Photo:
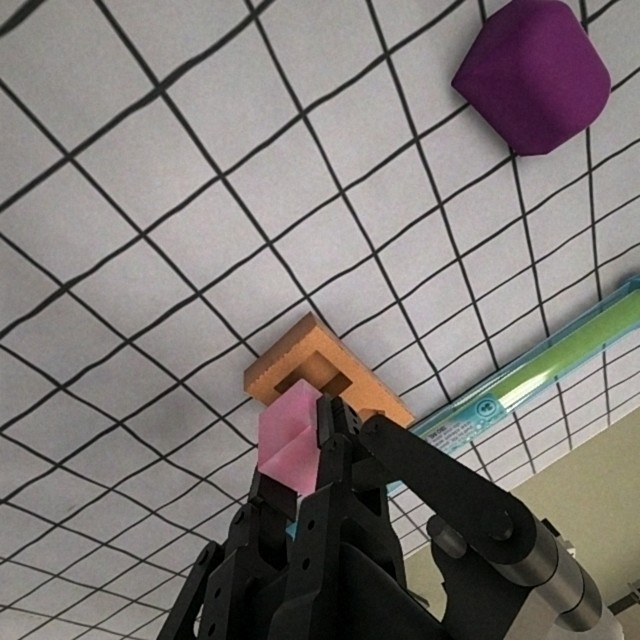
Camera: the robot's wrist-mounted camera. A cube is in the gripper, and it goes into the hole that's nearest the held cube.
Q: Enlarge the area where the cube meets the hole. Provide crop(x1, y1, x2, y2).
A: crop(210, 310, 390, 490)
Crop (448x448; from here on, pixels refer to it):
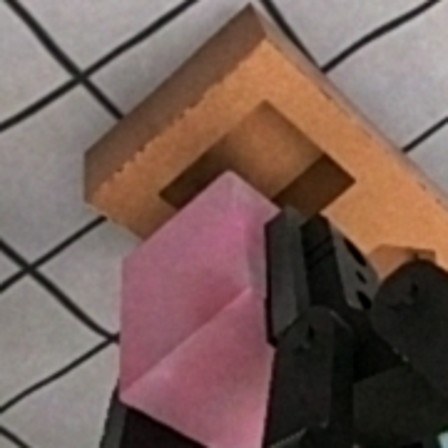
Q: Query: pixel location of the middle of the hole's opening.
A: [260, 187]
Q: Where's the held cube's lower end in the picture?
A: [227, 254]
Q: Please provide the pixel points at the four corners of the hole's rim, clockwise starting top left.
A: [155, 194], [264, 98], [358, 181], [256, 267]
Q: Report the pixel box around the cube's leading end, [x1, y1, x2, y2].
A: [117, 166, 331, 332]
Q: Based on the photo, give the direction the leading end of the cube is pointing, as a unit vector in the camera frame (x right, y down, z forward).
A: [-0.18, -0.43, 0.89]
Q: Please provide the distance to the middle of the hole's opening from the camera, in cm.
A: 18.5 cm
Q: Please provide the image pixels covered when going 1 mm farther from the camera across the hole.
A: 3.2
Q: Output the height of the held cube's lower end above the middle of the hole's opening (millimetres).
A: 17
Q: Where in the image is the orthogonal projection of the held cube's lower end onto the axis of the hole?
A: [276, 234]
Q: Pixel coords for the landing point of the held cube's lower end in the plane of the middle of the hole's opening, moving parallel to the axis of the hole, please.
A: [215, 206]
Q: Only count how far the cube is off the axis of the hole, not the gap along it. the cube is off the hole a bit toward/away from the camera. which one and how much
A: away, 1 mm
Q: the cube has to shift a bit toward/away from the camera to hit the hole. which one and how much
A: toward, 1 mm
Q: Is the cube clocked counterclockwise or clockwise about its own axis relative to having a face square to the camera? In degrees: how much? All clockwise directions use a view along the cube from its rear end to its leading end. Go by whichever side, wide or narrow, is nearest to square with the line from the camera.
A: 35° counterclockwise
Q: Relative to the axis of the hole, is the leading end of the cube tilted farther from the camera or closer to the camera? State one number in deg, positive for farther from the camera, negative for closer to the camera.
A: 1
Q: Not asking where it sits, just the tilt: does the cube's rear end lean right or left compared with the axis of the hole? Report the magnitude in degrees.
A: 3° left
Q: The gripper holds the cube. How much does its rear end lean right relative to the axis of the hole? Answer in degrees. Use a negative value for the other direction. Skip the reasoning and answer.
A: -3
